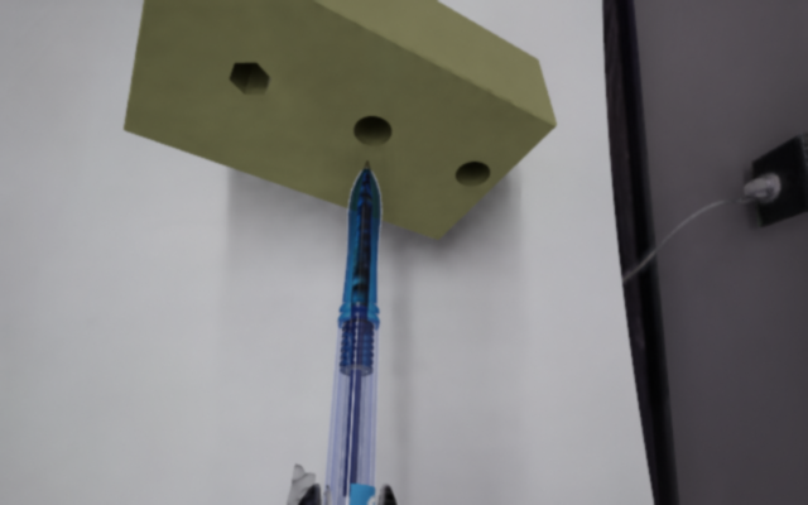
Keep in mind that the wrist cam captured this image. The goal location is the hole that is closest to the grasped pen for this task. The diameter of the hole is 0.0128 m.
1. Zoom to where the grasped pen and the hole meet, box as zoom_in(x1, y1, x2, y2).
zoom_in(280, 80, 490, 290)
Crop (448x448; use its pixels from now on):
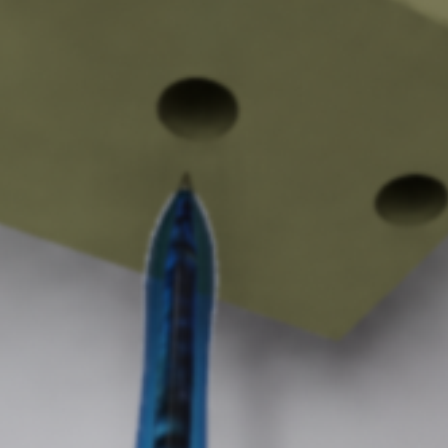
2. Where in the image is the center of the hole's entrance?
(197, 110)
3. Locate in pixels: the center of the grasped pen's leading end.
(186, 172)
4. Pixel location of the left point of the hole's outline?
(156, 108)
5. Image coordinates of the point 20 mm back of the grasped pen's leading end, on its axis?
(180, 279)
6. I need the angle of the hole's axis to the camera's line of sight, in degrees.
41°
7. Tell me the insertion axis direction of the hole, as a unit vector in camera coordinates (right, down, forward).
[-0.01, -0.81, 0.58]
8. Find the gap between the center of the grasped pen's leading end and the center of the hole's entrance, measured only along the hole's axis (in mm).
17.6 mm
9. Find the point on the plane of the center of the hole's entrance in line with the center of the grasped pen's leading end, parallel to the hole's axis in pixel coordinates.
(189, 92)
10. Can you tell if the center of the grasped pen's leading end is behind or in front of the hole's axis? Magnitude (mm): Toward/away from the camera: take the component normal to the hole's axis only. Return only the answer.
in front, 3.5 mm
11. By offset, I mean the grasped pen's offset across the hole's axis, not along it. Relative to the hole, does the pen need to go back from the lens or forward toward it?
Back from the lens, 3.5 mm.
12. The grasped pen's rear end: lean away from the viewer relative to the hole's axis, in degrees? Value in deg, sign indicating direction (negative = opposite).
1
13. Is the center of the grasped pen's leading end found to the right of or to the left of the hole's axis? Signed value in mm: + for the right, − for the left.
-1.3
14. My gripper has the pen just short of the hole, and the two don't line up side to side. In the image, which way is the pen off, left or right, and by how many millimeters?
Left, 1.3 mm
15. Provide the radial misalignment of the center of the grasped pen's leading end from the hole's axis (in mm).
3.8 mm
